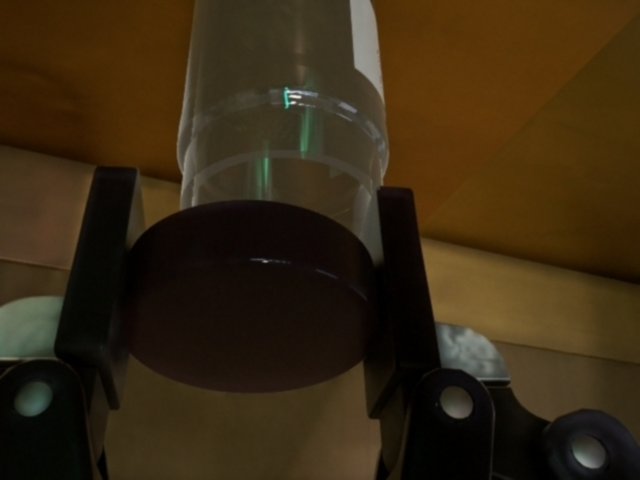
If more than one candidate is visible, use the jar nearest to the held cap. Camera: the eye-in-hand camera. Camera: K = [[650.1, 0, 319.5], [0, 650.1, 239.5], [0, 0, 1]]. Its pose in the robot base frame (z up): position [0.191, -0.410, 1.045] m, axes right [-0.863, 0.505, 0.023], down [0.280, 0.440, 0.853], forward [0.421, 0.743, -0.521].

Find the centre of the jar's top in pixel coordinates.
(283, 214)
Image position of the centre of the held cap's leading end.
(252, 280)
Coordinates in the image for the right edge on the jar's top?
(384, 216)
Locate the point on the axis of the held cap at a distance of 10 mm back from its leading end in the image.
(250, 328)
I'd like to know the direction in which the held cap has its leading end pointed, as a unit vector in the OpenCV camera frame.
[-0.03, -0.78, 0.62]
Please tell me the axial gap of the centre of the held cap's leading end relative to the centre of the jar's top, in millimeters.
13
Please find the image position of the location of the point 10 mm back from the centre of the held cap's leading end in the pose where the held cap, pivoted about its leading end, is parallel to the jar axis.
(250, 331)
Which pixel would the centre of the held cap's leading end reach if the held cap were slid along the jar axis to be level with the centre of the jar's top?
(254, 218)
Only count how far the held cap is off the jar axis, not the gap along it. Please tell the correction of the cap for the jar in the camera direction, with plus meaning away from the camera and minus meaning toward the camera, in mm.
-2 mm
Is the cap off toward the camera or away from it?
away
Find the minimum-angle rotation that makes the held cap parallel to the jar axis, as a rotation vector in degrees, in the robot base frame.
[-6, 4, 0]
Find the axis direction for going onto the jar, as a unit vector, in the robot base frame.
[0.00, 0.00, -1.00]
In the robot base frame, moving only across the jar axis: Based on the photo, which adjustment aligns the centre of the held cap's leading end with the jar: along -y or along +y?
+y
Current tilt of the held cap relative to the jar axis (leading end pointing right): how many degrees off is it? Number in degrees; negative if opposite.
0
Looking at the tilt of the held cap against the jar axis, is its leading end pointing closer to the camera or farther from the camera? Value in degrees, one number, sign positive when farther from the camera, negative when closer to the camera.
+7
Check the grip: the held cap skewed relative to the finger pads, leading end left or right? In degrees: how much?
0°
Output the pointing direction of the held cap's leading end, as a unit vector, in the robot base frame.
[0.07, 0.10, -0.99]
